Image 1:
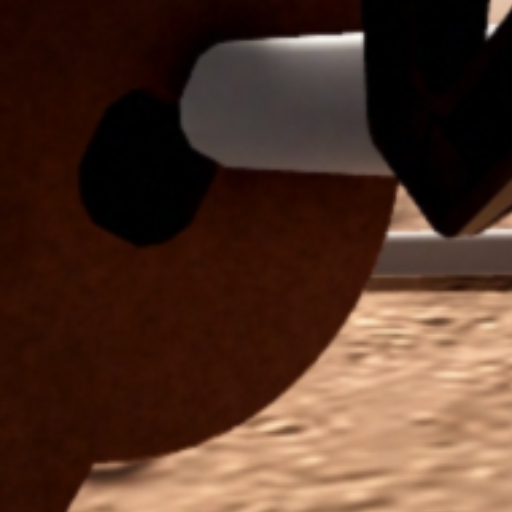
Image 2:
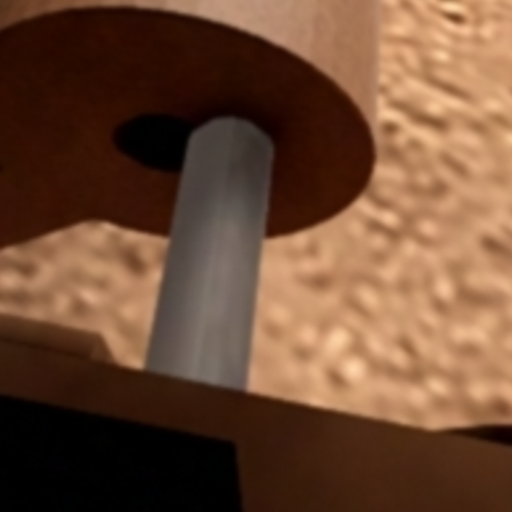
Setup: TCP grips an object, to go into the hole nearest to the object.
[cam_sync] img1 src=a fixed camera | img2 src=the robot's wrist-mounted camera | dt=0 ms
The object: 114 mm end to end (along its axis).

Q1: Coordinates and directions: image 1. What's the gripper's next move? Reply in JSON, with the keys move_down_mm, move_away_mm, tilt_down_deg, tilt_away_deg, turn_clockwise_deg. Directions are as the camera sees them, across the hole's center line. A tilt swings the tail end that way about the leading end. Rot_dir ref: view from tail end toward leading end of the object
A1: {"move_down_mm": 8.7, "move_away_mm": -6.7, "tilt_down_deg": 7, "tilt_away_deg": 3, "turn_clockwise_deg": 0}
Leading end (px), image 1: (232, 104)
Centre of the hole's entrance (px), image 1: (149, 167)
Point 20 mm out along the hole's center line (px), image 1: (247, 202)
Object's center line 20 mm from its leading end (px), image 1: (334, 104)
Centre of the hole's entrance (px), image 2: (164, 144)
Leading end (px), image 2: (230, 145)
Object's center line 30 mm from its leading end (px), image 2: (199, 350)
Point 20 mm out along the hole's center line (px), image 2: (134, 276)
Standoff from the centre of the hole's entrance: 1.0 mm
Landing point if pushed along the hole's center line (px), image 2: (231, 140)
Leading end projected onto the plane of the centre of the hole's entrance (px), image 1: (227, 103)
